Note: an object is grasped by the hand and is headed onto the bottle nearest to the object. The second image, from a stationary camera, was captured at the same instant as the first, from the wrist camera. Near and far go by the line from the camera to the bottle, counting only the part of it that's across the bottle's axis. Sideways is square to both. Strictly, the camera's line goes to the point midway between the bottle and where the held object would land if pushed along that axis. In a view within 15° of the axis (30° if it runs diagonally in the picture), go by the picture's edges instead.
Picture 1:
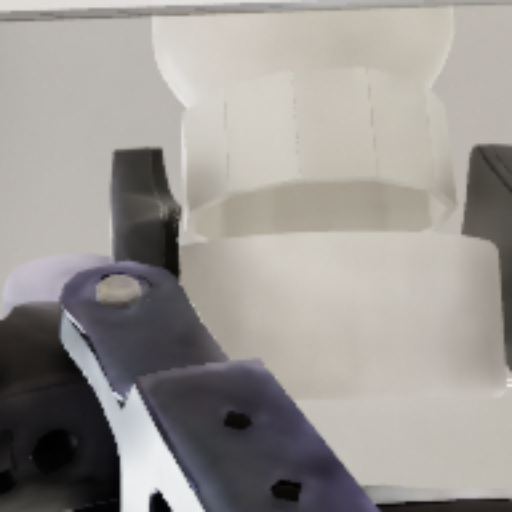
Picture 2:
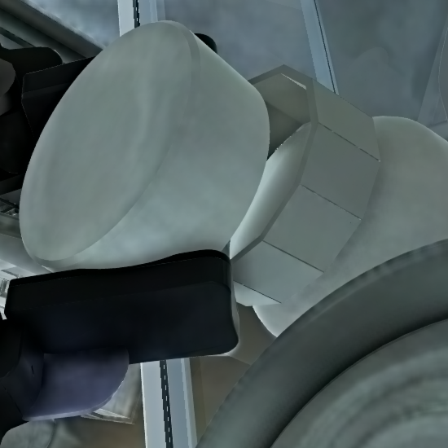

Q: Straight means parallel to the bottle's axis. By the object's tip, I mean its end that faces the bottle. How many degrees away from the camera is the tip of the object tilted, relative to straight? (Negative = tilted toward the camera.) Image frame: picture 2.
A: 5°

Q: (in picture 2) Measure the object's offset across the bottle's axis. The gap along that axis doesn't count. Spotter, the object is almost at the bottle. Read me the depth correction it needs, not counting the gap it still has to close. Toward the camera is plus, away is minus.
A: +4 mm

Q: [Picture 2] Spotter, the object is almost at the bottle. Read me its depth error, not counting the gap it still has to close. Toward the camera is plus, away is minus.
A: -4 mm

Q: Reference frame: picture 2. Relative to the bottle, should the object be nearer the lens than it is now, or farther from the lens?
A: Nearer

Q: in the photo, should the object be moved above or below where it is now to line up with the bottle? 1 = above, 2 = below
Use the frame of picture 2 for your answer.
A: 1

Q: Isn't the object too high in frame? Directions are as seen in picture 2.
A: No

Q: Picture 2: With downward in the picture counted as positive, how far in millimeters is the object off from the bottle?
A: +8 mm

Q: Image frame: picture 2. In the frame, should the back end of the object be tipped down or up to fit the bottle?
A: down

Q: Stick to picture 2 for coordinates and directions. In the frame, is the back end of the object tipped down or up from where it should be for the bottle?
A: up

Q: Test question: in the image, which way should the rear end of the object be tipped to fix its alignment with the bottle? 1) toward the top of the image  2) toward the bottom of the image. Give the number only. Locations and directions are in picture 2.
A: 2
